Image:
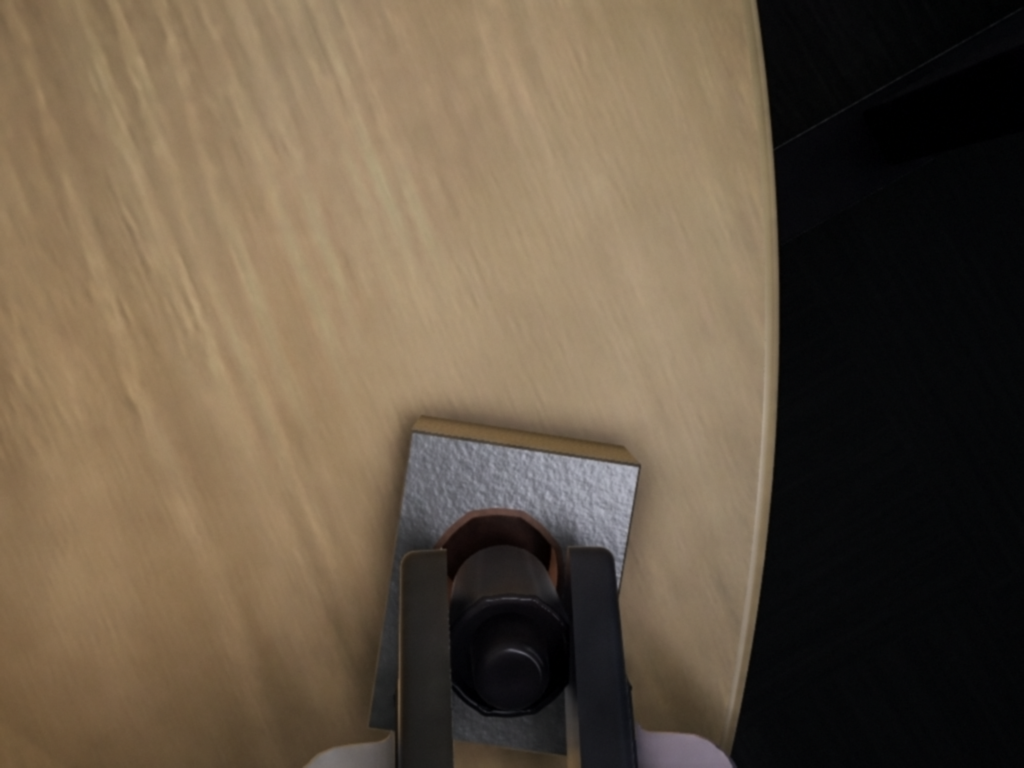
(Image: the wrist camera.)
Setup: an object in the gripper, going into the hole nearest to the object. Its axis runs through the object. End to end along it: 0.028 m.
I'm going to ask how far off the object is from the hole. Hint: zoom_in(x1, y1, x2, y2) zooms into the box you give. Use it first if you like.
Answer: zoom_in(400, 500, 660, 760)
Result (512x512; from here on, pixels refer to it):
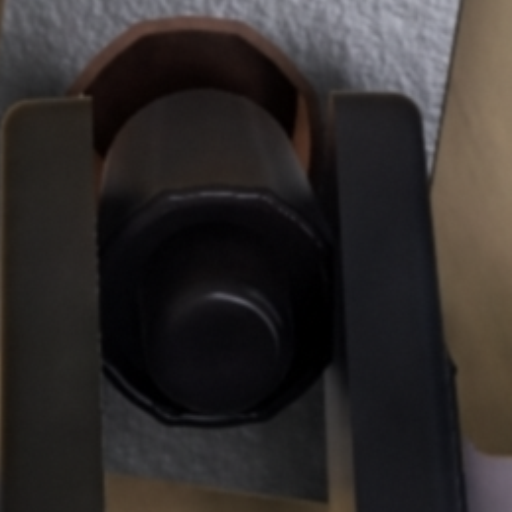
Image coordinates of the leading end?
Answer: x=200, y=180
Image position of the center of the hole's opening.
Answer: x=191, y=146
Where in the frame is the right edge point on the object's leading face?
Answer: x=299, y=177
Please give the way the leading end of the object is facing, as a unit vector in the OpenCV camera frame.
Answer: [-0.06, -0.19, 0.98]
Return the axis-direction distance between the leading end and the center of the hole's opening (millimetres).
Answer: 8.4 mm
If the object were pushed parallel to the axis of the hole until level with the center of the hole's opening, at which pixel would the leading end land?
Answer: x=199, y=152
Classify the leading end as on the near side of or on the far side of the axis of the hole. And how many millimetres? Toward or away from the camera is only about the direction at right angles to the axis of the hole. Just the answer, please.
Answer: far side, 0.5 mm
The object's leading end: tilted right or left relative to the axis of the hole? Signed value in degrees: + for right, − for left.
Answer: -2.0
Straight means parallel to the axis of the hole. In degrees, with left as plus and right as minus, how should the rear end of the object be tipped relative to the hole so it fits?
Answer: +2.0°
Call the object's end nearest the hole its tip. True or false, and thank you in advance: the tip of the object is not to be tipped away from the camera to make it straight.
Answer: False
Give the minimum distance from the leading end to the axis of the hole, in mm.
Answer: 0.9 mm
